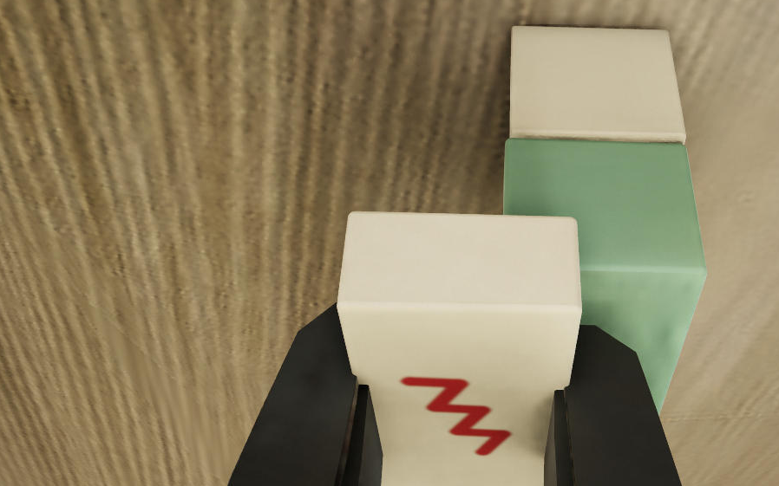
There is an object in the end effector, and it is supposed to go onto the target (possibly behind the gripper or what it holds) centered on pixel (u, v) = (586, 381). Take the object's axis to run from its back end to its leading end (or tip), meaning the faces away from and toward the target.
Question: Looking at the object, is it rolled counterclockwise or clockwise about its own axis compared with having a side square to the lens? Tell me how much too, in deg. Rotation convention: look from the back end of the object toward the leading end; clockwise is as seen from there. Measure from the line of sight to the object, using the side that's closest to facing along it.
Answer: counterclockwise, 1°
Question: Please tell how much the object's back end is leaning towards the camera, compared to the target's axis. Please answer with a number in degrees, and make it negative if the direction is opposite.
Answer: -3
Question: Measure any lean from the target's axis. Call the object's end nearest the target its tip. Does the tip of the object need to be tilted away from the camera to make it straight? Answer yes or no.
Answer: yes
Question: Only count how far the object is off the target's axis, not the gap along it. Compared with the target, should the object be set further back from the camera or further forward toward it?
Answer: Further back
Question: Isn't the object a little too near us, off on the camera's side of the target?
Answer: Yes
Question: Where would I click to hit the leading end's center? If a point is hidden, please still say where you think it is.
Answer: (466,338)
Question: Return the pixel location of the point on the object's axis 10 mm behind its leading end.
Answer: (465,394)
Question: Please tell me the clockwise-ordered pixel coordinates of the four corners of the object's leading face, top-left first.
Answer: (347,208), (580,214), (547,426), (386,424)
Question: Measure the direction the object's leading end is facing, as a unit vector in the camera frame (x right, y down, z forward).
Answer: [-0.02, -0.84, 0.54]
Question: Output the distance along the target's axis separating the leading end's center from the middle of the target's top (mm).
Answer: 3 mm
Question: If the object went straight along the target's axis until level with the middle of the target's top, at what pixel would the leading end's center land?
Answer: (467,320)
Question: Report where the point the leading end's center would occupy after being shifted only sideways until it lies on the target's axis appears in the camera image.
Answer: (587,398)
